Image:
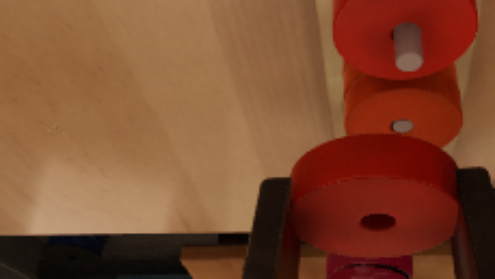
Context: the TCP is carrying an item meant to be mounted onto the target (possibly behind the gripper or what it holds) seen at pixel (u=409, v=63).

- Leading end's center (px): (373, 181)
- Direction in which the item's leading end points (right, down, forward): [0.03, -0.86, 0.51]
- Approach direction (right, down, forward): [0.04, -0.86, 0.50]
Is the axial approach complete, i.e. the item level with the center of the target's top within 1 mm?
No
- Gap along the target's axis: 34 mm
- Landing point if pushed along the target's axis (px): (371, 63)
